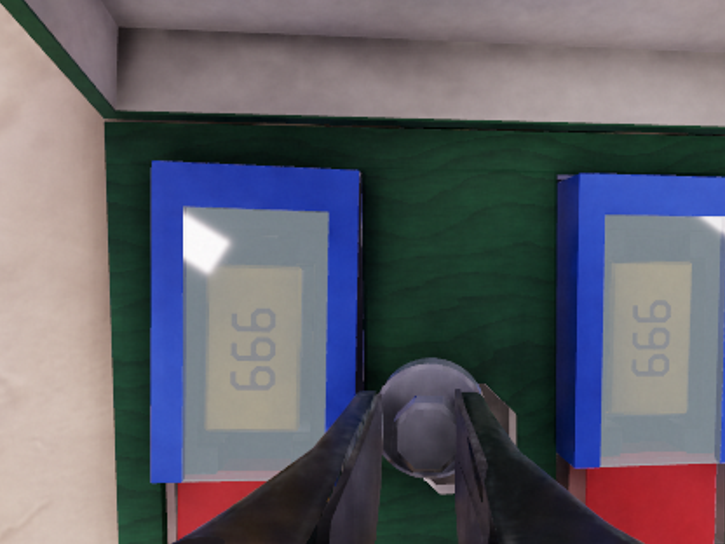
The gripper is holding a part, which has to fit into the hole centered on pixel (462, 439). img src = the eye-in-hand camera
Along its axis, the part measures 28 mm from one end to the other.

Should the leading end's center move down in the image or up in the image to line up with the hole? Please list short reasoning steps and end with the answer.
Leading end at (431, 411), hole at (462, 439)
Gap along the axis ≈ 12.6 mm
Pushed straight in, it lands at (425, 401)
Its miss has a component of 39.6 px up in the image
Scale that way ≈ 3.81 px/mm
Offset = 39.6 / 3.81 = 10.4 mm
Answer: down

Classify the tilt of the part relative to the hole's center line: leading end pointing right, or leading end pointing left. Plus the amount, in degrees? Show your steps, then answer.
Leading end at (431, 411)
20 mm back along its center line: (428, 430)
If it were straight, that would be at (442, 430)
The difference has a component of 13.6 px left
At about 4.7 px/mm, that's 13.6 / 4.7 = 2.9 mm
Its back end leans asin(2.9 / 20) = 8° that way, so its leading end points right
Answer: right, 8 deg

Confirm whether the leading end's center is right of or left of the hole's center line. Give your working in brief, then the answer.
Leading end at (431, 411), hole at (462, 439)
Gap along the axis ≈ 12.6 mm
Pushed straight in, it lands at (425, 401)
Its miss has a component of 37.4 px left
Scale that way ≈ 3.81 px/mm
Offset = 37.4 / 3.81 = 9.8 mm
Answer: left

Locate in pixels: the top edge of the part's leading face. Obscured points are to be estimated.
(431, 357)

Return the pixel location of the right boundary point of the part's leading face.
(485, 411)
